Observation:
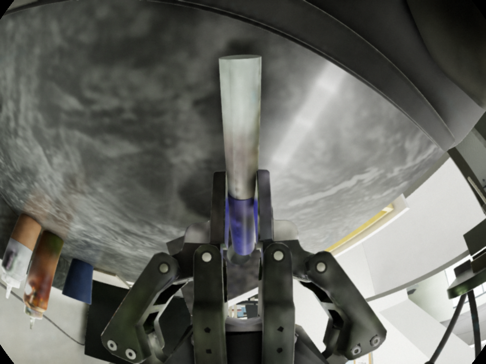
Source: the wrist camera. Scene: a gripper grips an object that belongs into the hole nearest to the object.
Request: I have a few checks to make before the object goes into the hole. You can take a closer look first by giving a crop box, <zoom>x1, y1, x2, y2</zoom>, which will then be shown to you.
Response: <zoom>200, 180, 310, 290</zoom>
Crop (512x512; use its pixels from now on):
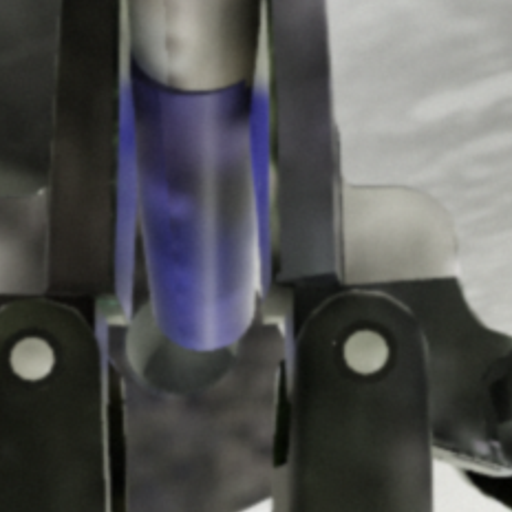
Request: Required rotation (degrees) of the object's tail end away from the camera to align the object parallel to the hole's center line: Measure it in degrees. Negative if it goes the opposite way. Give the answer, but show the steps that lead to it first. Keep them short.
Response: If it were straight, the object would be seen about 22° from end-on
It's seen about 30° from end-on
Its tail end leans 30 - 22 = 8° further from the camera, so its leading end points nearer to the camera
Answer: -8
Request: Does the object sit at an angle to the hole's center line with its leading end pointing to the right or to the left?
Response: left
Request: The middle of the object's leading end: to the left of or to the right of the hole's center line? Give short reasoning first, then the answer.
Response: Leading end at x=203, y=306, hole at x=181, y=341
Gap along the axis ≈ 15.6 mm
Pushed straight in, it lands at x=208, y=337
Its miss has a component of 27.3 px to the right
Scale that way ≈ 5.34 px/mm
Offset = 27.3 / 5.34 = 5.1 mm
Answer: right
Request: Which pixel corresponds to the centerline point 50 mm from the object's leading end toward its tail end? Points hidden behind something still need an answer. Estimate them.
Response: x=187, y=116
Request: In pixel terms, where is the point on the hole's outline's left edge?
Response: x=126, y=351
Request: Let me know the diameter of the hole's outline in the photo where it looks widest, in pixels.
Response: 112 px
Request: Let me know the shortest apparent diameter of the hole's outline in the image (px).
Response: 103 px
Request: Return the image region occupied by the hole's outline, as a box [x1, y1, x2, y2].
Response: [125, 290, 237, 394]
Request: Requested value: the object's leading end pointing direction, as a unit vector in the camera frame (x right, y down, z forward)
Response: [0.04, 0.75, 0.66]
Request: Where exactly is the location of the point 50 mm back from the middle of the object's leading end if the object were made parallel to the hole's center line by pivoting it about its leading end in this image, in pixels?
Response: x=179, y=161
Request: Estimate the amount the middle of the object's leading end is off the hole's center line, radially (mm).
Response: 5.1 mm
